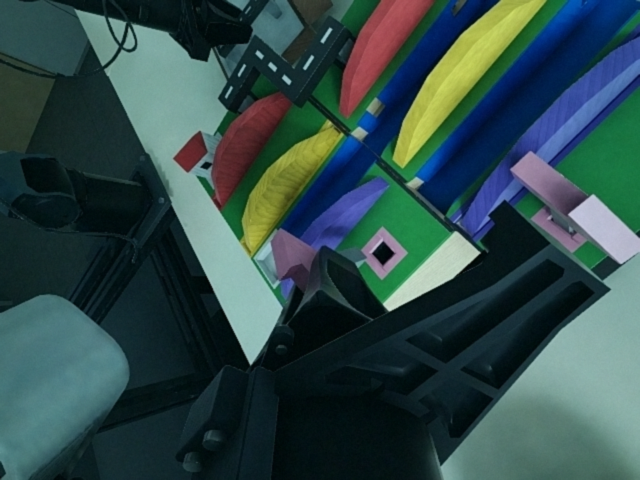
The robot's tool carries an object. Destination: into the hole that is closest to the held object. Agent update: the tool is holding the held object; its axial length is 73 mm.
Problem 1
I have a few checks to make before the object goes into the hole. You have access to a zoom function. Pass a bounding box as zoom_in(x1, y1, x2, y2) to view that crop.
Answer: zoom_in(310, 220, 410, 320)
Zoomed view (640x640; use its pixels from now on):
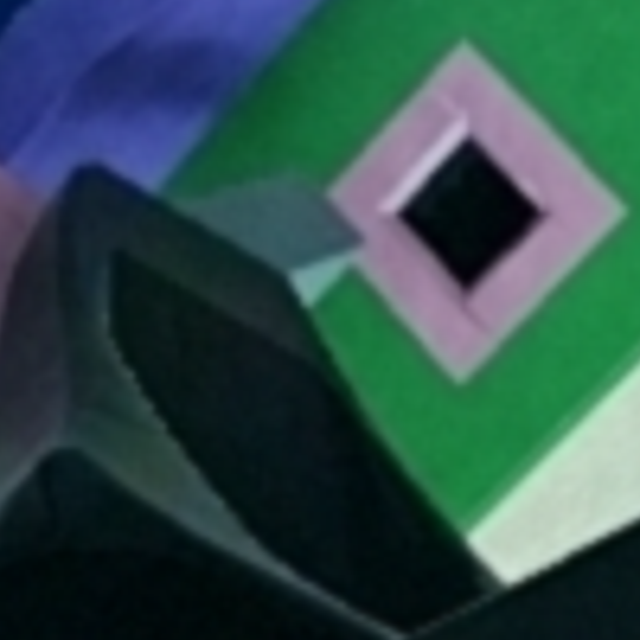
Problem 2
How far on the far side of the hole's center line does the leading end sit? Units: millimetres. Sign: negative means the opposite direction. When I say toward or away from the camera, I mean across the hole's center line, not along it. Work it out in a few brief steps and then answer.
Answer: Leading end at [315, 235], hole at [461, 211]
Gap along the axis ≈ 13.9 mm
Pushed straight in, it lands at [382, 242]
Its miss has a component of 75.5 px to the far side
Scale that way ≈ 9.15 px/mm
Offset = 75.5 / 9.15 = 8.3 mm
Final answer: +8.3
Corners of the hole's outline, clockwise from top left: [463, 121], [546, 210], [460, 301], [381, 211]
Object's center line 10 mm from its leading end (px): [270, 251]
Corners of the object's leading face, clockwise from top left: [312, 173], [374, 237], [318, 298], [258, 234]
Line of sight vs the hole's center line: 25°
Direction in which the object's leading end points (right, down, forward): [0.51, -0.11, 0.86]
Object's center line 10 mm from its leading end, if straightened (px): [262, 230]
